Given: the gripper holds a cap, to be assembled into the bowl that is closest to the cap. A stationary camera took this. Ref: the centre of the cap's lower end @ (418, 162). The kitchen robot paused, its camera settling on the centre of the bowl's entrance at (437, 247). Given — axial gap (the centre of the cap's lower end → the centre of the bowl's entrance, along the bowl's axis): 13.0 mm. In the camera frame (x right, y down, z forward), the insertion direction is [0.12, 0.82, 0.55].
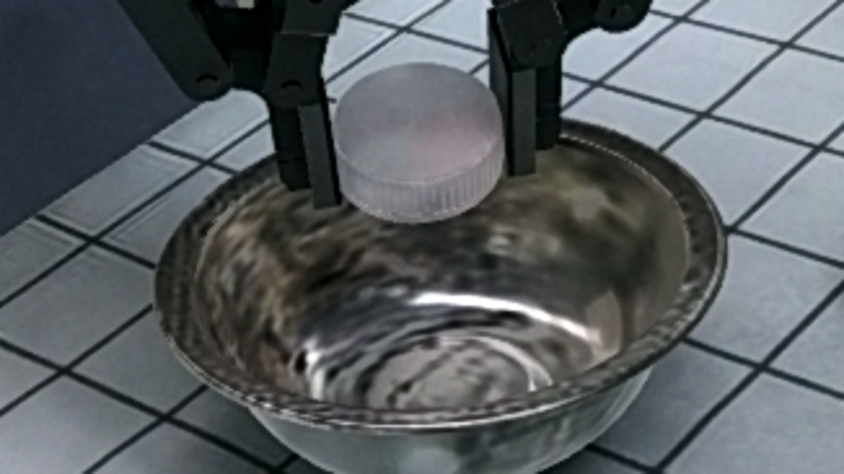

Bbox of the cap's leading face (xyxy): [333, 105, 502, 223]
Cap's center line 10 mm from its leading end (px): (415, 132)
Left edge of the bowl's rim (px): (183, 276)
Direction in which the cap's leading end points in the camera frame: [0.09, 0.68, 0.73]
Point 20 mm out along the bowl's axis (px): (429, 175)
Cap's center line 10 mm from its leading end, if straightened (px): (413, 126)
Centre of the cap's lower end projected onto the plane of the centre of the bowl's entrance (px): (423, 208)

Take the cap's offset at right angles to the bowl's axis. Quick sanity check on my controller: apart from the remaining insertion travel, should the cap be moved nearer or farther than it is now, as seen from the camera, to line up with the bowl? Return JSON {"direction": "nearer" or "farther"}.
{"direction": "nearer"}

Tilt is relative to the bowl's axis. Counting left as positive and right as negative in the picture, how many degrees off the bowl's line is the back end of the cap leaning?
-1.6°

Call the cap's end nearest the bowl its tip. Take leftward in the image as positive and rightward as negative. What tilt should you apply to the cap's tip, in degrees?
-1.6°

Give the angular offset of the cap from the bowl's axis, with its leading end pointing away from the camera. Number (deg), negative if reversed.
13.4
